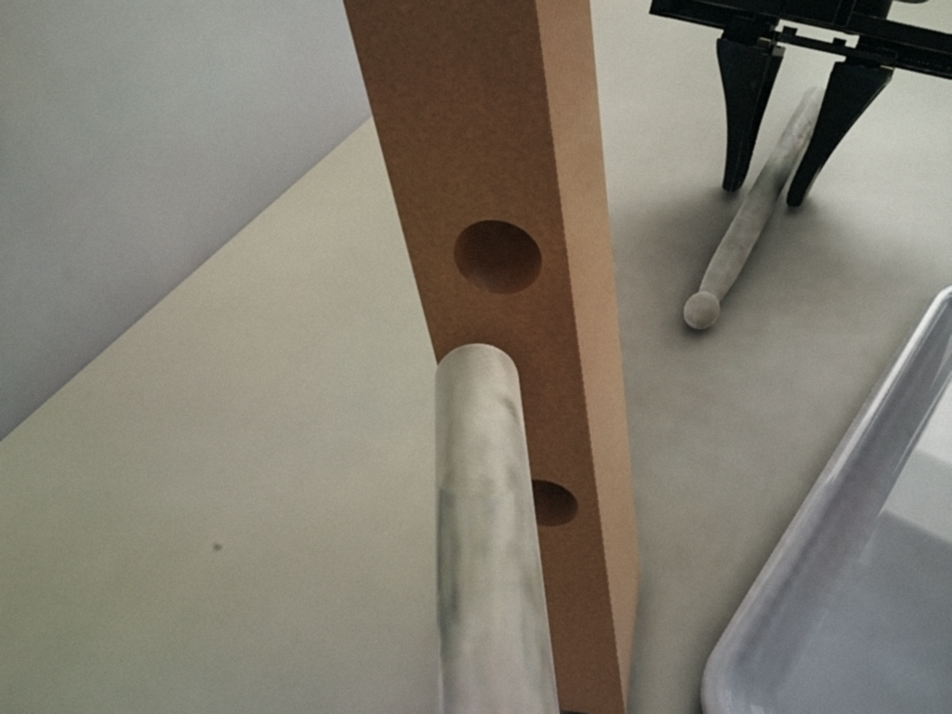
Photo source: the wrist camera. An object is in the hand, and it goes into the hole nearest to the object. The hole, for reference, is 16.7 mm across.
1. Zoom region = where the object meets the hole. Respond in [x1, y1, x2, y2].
[200, 70, 770, 640]
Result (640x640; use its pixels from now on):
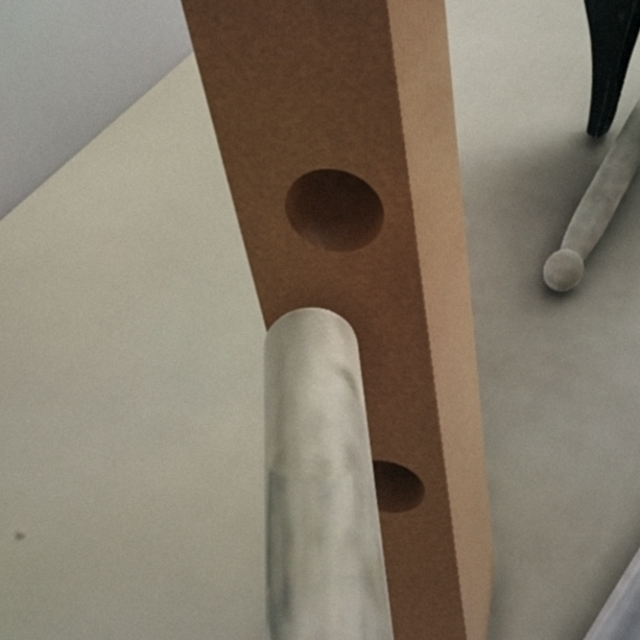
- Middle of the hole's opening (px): (334, 211)
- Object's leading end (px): (309, 338)
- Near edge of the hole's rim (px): (347, 171)
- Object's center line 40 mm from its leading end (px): (321, 534)
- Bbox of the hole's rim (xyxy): [284, 169, 384, 251]
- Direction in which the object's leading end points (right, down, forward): [-0.04, -0.60, 0.80]
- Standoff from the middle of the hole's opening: 21.1 mm
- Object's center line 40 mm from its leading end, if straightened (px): (242, 547)
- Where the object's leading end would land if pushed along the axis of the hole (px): (336, 255)
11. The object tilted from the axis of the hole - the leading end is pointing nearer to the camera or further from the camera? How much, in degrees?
Further, 9°
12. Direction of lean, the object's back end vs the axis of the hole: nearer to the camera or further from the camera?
Nearer
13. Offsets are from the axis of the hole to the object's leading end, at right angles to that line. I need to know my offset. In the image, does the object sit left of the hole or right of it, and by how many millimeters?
Right of it, 2.7 mm
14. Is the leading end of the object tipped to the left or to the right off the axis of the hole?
Left
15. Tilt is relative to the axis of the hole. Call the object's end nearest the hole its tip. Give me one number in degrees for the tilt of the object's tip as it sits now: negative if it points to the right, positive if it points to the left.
+13°
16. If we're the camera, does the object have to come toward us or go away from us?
toward us
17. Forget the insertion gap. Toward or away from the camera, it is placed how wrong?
Too far away from the camera
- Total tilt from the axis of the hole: 16°
